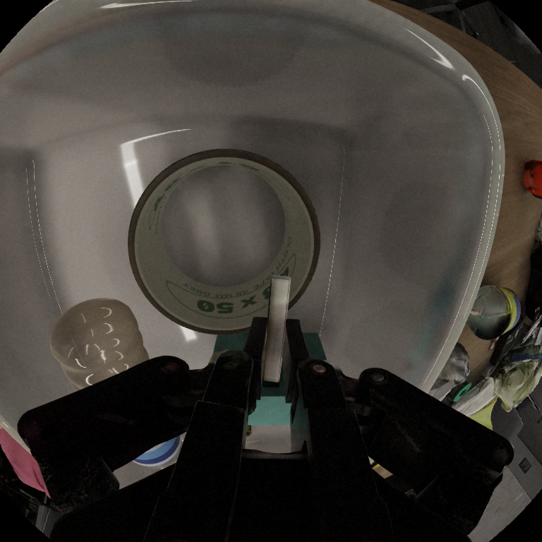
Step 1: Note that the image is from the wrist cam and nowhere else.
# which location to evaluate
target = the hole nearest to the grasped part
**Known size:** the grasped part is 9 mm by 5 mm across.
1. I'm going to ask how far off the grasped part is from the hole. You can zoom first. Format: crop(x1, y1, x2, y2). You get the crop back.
crop(210, 310, 310, 410)
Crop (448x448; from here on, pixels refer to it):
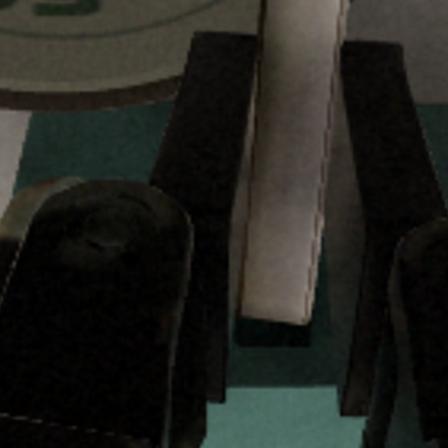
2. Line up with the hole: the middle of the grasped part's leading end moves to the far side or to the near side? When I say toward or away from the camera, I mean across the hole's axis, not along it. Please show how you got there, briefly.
Leading end at (274, 310), hole at (274, 328)
Gap along the axis ≈ 5.5 mm
Pushed straight in, it lands at (272, 337)
Its miss has a component of 9.5 px to the near side
Scale that way ≈ 5.81 px/mm
Offset = 9.5 / 5.81 = 1.6 mm
Answer: Far side
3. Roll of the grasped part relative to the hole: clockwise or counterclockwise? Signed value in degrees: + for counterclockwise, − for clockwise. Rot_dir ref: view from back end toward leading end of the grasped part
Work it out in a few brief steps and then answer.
Across its leading end, its midline runs from (238, 305) to (310, 315)
Matched to the hole, that would run from (237, 309) to (311, 310)
So it's rolled about 11° clockwise
Answer: -11
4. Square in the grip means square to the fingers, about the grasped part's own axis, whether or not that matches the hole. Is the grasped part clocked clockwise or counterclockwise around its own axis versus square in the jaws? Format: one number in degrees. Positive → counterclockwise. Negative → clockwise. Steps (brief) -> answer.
Across its leading end, its midline runs from (238, 305) to (310, 315)
Square in the fingers, that would run from (237, 307) to (311, 312)
So it's rolled about 6° clockwise
Answer: -6
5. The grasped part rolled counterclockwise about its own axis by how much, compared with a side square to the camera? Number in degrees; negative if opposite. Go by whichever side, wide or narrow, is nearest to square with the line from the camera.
-4
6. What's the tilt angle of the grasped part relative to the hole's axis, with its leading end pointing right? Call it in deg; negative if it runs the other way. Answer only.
-1
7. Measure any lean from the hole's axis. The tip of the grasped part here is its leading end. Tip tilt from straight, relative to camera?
8° toward the camera.
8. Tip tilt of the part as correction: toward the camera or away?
As correction, the tip should be tilted 8° away from the camera.
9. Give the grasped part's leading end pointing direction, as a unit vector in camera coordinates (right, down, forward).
[-0.07, 0.96, 0.26]
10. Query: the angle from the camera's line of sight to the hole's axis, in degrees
40°
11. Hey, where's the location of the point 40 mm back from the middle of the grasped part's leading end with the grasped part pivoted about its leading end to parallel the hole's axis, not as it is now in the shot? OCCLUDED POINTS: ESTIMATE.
(295, 50)
